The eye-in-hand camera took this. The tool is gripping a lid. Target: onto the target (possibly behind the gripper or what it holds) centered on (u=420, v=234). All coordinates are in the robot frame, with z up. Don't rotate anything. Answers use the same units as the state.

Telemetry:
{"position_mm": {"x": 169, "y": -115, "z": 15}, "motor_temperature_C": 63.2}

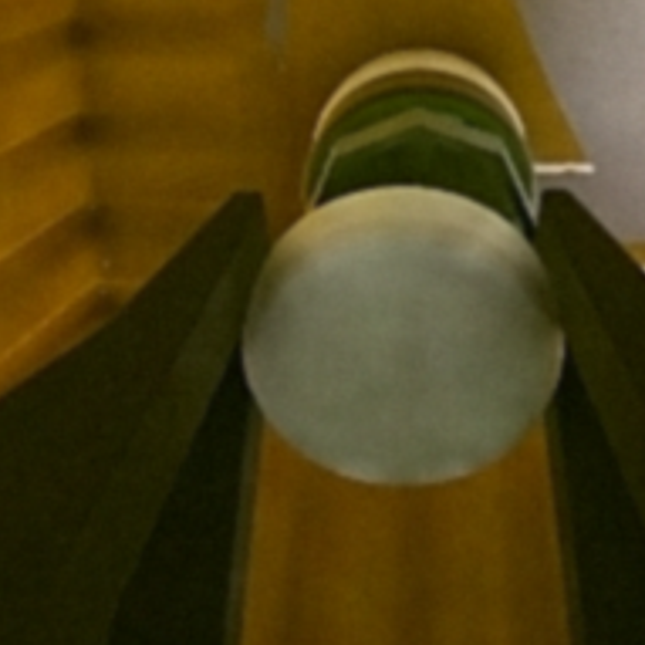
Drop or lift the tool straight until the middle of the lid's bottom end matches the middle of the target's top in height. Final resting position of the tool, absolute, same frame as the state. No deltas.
{"x": 169, "y": -115, "z": 4}

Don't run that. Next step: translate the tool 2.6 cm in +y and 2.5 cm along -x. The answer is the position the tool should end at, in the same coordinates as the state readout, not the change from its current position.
{"x": 144, "y": -89, "z": 15}
